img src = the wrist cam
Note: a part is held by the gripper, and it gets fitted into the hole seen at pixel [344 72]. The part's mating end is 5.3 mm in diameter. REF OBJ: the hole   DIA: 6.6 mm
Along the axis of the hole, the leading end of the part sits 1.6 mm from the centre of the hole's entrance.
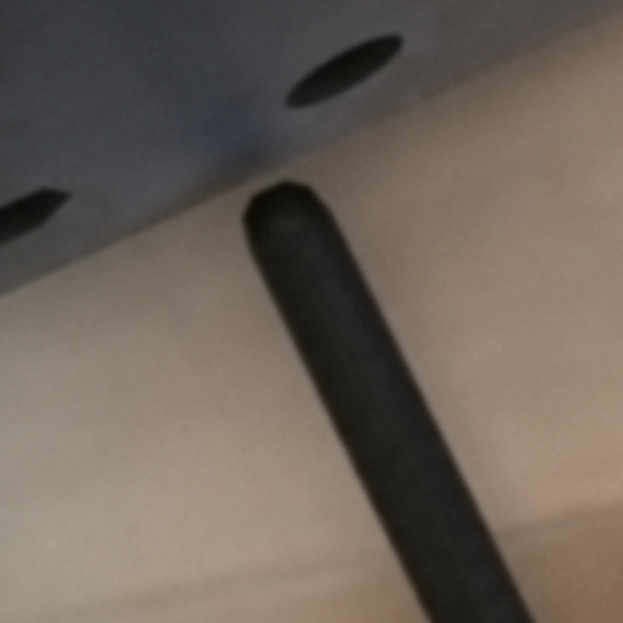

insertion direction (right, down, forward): [-0.50, -0.87, 0.01]
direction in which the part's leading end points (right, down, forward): [-0.41, -0.88, -0.24]
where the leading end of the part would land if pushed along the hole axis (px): (252, 160)
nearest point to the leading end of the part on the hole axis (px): (361, 101)
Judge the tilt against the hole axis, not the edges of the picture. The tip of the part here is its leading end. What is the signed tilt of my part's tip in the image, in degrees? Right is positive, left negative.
4°
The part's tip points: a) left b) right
b
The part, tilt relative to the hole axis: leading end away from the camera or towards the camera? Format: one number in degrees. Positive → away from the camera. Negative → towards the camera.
-15
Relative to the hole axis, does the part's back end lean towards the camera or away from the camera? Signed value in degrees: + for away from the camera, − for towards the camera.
+15
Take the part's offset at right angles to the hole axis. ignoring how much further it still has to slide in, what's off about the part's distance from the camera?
it's too far
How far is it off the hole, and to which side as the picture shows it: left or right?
6.1 mm to the left
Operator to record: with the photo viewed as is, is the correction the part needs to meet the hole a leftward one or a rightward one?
Rightward
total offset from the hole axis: 8.7 mm
